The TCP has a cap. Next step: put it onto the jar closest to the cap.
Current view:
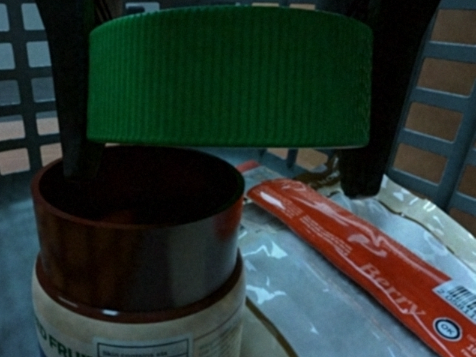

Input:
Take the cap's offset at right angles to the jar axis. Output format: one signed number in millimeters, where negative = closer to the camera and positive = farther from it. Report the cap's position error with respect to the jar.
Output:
-5.7
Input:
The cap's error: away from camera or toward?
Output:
Toward the camera.
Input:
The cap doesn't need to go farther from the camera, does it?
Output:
Yes, it does.
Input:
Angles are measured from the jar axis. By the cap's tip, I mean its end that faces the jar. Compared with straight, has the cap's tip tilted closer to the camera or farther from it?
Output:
Closer to the camera.
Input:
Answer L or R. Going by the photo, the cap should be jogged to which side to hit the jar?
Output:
L
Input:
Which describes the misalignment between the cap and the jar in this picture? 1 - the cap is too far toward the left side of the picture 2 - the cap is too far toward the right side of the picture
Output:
2
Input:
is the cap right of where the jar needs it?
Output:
yes
